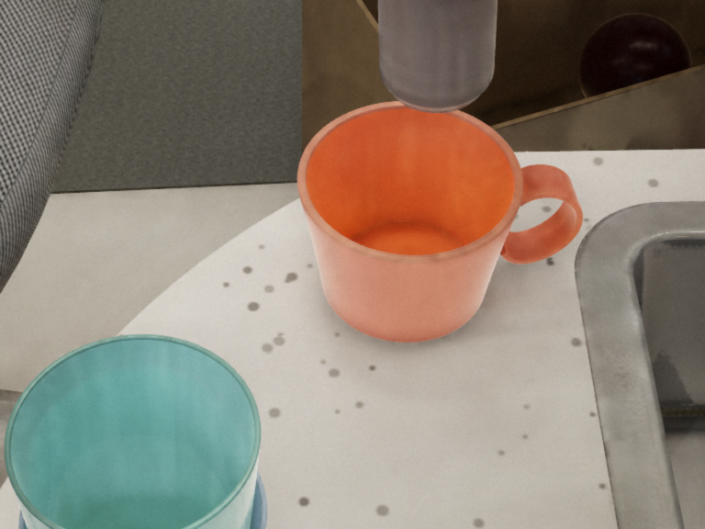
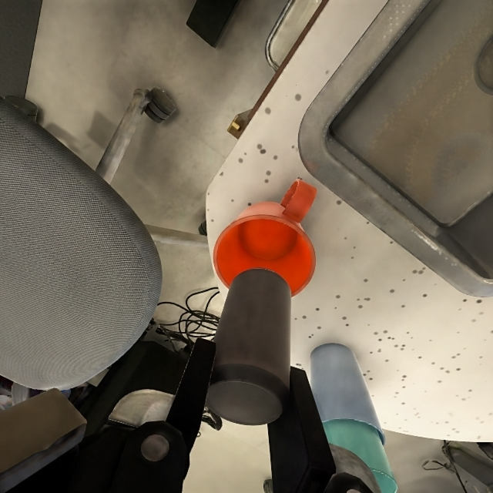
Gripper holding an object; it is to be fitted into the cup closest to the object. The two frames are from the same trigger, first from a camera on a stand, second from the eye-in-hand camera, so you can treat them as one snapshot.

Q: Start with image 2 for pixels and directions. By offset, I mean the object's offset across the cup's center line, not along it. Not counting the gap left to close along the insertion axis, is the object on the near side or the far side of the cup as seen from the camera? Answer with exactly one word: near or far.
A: near

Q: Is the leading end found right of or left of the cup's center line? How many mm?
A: right, 0.6 mm

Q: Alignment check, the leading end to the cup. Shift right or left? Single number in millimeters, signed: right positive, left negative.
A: -0.6

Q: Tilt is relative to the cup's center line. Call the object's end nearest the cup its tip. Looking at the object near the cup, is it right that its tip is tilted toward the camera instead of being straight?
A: Yes

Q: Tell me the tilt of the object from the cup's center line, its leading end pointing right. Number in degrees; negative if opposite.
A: 1
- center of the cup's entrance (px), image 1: (410, 176)
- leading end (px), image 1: (436, 79)
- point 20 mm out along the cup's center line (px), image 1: (413, 119)
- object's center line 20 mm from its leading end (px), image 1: (437, 16)
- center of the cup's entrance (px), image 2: (263, 263)
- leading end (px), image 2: (260, 288)
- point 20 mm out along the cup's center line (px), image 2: (260, 284)
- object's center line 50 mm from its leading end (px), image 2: (244, 392)
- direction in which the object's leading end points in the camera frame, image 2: [0.14, -0.51, 0.85]
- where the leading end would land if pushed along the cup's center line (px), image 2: (265, 254)
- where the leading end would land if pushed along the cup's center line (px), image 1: (429, 169)
